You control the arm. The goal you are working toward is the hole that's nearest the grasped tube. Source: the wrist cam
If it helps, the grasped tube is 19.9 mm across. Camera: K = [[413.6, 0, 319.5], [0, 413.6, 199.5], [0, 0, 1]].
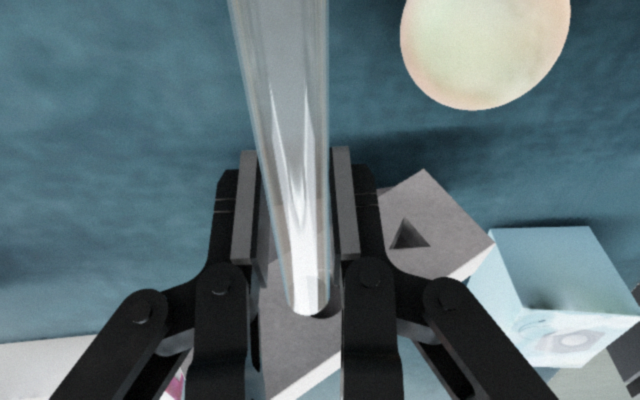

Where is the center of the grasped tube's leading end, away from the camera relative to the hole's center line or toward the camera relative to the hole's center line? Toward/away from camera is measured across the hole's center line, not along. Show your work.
Leading end at (307, 294), hole at (321, 293)
Gap along the axis ≈ 7.8 mm
Pushed straight in, it lands at (309, 299)
Its miss has a component of 2.9 px toward the camera
Scale that way ≈ 2.07 px/mm
Offset = 2.9 / 2.07 = 1.4 mm
Answer: toward
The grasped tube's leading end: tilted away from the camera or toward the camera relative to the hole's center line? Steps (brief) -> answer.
If it were straight, the grasped tube would be seen about 18° from end-on
It's seen about 25° from end-on
Its back end leans 25 - 18 = 7° away from the camera, so its leading end points toward the camera
Answer: toward
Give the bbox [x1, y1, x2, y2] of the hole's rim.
[296, 269, 347, 318]
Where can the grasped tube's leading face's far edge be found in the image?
(303, 275)
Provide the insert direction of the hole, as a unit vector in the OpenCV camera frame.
[0.06, 0.50, 0.87]
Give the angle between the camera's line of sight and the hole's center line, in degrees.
17°
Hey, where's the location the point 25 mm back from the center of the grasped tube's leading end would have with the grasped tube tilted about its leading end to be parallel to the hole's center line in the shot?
(302, 276)
